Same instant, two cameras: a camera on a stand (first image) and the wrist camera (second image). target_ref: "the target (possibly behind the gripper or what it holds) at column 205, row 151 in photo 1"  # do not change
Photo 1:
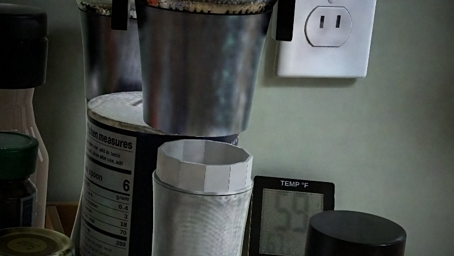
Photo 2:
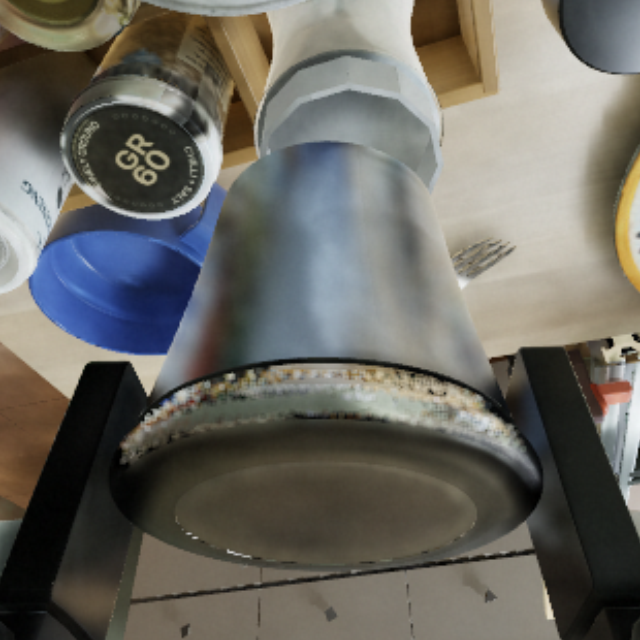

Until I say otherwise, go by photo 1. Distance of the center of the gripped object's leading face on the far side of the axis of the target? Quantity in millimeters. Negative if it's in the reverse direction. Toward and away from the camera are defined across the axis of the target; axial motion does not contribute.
-5.2
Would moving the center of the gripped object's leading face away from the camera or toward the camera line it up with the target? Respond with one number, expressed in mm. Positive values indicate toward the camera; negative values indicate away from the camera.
-5.2
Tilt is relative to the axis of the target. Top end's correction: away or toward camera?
away
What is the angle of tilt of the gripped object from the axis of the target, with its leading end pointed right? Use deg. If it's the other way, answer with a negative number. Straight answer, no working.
+1
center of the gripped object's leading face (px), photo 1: (196, 121)
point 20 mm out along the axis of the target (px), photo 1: (209, 109)
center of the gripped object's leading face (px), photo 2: (328, 229)
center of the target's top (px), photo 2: (350, 169)
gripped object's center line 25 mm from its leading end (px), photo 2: (327, 318)
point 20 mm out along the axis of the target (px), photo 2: (353, 226)
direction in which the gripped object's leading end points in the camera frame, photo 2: [0.00, -0.74, 0.67]
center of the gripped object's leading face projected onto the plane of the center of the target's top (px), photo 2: (327, 187)
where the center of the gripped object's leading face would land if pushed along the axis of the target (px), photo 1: (193, 153)
